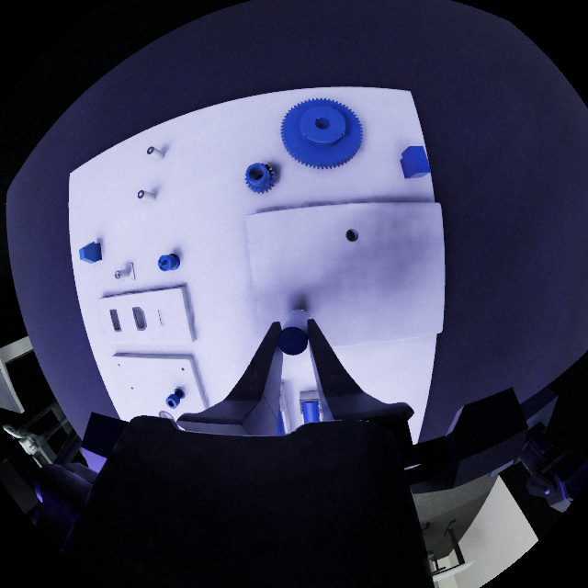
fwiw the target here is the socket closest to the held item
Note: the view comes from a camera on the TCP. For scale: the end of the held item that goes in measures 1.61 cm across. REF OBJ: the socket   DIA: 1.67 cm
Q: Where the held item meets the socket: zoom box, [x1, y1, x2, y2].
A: [240, 290, 340, 390]
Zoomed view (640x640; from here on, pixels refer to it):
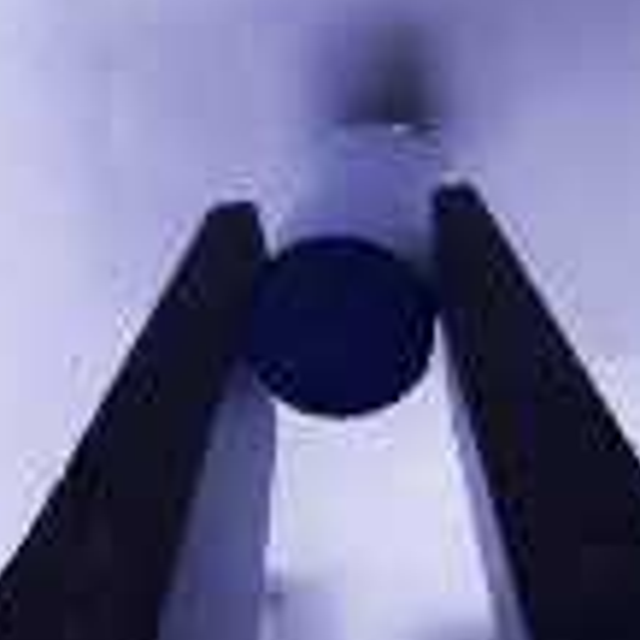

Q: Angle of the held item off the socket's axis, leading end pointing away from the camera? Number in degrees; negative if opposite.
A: 5

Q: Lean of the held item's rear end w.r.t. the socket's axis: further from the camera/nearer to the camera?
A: nearer

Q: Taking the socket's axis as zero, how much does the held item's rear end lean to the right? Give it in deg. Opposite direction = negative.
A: -2

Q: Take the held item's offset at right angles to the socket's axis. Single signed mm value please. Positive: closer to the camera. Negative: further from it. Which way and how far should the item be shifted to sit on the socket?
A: -1.5

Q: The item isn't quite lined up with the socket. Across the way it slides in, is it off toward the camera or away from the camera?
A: toward
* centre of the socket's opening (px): [377, 192]
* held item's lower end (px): [377, 192]
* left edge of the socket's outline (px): [305, 182]
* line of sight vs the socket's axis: 18°
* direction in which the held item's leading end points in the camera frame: [0.08, -0.12, 0.99]
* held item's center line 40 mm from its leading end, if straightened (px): [356, 333]
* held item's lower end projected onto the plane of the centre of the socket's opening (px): [379, 180]
